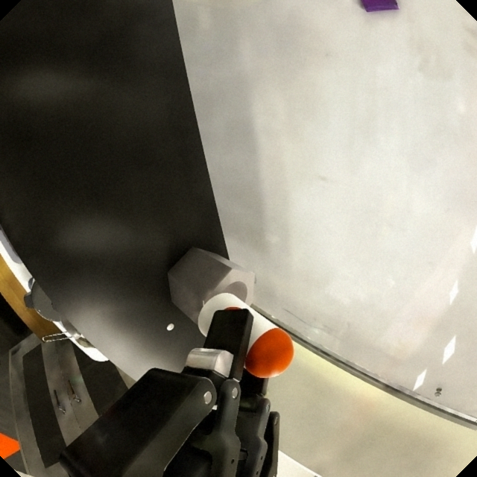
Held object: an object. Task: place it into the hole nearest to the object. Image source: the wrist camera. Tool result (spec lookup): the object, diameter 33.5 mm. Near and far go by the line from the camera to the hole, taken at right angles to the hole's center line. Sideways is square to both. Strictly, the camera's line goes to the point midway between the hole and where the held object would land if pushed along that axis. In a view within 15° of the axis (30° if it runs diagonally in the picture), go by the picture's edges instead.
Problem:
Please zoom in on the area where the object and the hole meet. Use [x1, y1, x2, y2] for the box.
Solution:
[130, 230, 320, 420]
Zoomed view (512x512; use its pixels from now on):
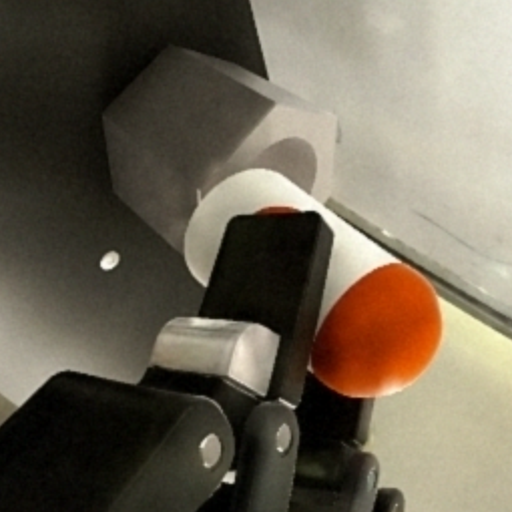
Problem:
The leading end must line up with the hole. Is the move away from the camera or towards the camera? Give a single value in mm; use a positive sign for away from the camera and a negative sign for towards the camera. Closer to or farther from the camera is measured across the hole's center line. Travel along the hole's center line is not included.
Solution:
14.2
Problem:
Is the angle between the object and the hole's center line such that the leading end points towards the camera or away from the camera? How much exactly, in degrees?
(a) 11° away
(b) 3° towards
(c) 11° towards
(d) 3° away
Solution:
a
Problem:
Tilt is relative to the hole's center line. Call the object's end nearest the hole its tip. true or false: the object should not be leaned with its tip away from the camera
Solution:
true
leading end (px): [242, 229]
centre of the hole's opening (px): [274, 193]
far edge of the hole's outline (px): [299, 213]
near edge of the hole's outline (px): [244, 170]
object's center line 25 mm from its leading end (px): [305, 279]
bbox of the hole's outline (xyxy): [226, 137, 316, 247]
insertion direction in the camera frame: [-0.71, -0.29, 0.64]
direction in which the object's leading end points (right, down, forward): [-0.61, -0.20, 0.77]
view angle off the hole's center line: 57°
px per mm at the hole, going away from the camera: 2.0
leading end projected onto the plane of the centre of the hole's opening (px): [221, 214]
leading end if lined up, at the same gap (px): [294, 207]
